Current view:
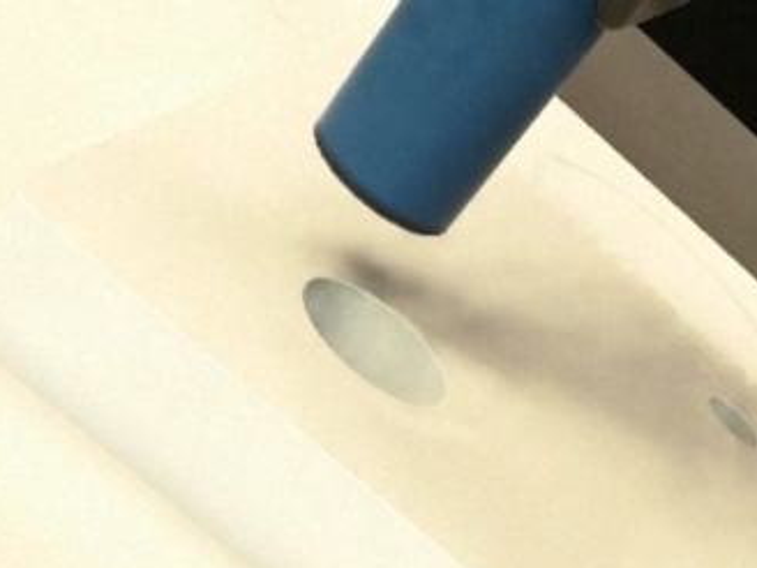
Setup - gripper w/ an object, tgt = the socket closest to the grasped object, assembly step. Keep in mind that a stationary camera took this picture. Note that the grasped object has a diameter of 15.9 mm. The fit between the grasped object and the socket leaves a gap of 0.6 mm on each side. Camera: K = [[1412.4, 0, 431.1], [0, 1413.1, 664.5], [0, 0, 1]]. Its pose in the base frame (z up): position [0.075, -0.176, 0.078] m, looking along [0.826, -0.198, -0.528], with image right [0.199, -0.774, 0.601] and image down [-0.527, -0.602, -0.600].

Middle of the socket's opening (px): [377, 339]
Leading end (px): [379, 180]
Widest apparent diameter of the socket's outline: 177 px
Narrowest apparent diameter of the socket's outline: 70 px
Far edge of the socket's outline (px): [396, 311]
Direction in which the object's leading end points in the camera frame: [-0.60, 0.59, 0.54]
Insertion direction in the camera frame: [-0.60, 0.60, 0.53]
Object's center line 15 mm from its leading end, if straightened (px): [476, 50]
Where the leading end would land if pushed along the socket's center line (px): [315, 266]
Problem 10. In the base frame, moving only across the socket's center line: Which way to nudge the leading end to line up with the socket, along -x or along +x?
-x
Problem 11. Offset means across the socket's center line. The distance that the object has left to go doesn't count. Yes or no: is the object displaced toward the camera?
No
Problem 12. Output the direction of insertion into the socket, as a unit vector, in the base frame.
[0.00, 0.00, -1.00]
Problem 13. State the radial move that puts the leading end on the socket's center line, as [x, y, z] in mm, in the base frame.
[-4.2, -9.1, 0.0]
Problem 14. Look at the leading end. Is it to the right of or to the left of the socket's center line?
Left
